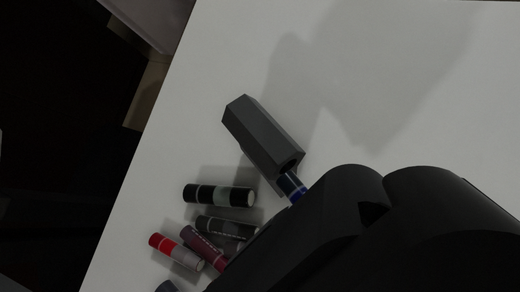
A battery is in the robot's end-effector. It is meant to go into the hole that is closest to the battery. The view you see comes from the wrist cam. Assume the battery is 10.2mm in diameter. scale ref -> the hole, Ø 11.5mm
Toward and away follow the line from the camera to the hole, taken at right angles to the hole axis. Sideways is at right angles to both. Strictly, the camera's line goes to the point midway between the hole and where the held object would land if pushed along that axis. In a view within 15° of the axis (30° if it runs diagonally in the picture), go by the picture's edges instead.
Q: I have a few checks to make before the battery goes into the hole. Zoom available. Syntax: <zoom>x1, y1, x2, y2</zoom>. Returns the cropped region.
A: <zoom>230, 120, 330, 220</zoom>
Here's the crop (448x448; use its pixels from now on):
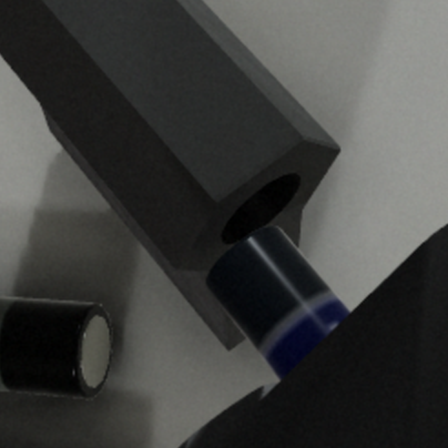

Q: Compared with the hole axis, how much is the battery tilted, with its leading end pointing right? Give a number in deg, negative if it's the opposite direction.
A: 0.8

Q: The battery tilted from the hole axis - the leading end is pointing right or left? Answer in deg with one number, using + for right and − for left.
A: 0.8

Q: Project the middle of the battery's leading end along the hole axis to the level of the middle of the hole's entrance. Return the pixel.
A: (218, 228)

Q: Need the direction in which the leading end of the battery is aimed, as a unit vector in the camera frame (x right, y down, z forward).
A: [-0.58, -0.70, 0.42]

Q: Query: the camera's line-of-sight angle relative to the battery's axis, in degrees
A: 72.7 degrees

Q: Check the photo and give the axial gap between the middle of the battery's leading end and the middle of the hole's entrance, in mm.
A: 3.1 mm

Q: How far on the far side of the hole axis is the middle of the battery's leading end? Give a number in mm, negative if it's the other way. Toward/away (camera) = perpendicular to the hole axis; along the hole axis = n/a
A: -4.9

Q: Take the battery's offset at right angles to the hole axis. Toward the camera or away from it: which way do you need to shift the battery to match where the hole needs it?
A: Away

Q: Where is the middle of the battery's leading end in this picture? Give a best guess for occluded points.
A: (235, 248)

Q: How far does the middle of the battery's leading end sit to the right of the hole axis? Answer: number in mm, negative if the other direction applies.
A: -5.0

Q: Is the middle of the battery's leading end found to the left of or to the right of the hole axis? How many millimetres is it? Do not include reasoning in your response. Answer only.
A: Left, 5.0 mm

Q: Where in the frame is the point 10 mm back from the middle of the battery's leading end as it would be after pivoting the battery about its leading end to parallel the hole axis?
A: (294, 317)

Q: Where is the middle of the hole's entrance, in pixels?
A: (261, 209)
